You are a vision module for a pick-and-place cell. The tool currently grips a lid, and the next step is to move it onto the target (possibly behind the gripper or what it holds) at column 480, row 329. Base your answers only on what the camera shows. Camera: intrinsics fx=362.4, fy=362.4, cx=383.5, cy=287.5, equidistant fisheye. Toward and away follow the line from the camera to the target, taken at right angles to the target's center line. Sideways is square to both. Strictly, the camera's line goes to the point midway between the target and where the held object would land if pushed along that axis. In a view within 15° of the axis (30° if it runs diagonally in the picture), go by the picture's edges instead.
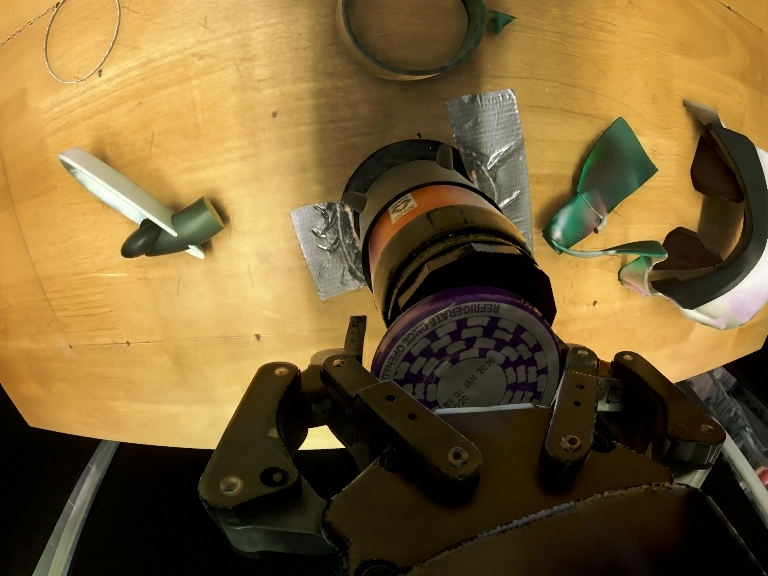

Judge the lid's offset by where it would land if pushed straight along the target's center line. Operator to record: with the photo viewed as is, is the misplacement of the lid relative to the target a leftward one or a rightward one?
Leftward
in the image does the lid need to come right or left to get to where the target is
right
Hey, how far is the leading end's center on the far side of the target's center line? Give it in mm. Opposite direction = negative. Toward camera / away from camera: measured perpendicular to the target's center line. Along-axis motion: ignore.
9.7
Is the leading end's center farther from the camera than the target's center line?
yes
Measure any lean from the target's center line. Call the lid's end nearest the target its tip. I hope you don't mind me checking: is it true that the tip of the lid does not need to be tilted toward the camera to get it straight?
No
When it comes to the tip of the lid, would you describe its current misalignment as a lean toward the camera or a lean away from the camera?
Away
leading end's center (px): (466, 377)
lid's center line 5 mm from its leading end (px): (470, 384)
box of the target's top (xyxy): [397, 250, 556, 390]
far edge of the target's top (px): (501, 382)
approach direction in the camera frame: [-0.07, -0.47, 0.88]
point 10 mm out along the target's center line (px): (489, 347)
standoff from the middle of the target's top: 9.0 mm
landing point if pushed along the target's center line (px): (460, 361)
